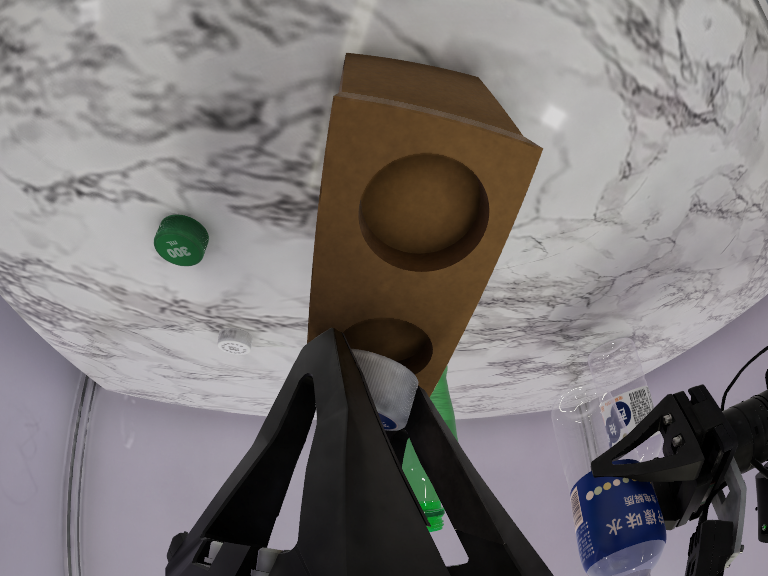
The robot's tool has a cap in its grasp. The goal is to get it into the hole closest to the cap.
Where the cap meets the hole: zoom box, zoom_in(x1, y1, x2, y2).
zoom_in(240, 230, 450, 440)
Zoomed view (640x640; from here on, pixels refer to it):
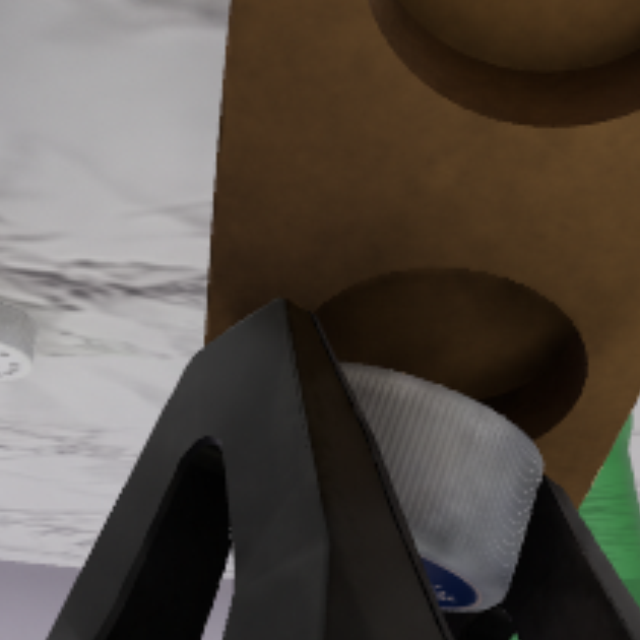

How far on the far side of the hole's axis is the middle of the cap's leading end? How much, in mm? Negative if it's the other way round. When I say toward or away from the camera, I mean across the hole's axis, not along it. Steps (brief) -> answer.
Leading end at (404, 433), hole at (440, 375)
Gap along the axis ≈ 5.9 mm
Pushed straight in, it lands at (406, 391)
Its miss has a component of 16.8 px farther from the camera
Scale that way ≈ 5.91 px/mm
Offset = 16.8 / 5.91 = 2.8 mm
Final answer: 2.8

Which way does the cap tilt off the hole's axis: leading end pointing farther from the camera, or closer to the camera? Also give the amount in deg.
Closer, 16 degrees

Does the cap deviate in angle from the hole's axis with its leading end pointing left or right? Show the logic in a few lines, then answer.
Leading end at (404, 433)
10 mm back along its center line: (375, 518)
If it were straight, that would be at (401, 511)
The difference has a component of 25.6 px left
At about 9.88 px/mm, that's 25.6 / 9.88 = 2.6 mm
Its rear end leans asin(2.6 / 10) = 15° that way, so its leading end points right
Final answer: Right
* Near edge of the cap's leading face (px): (392, 369)
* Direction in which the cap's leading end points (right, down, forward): [0.28, -0.77, 0.58]
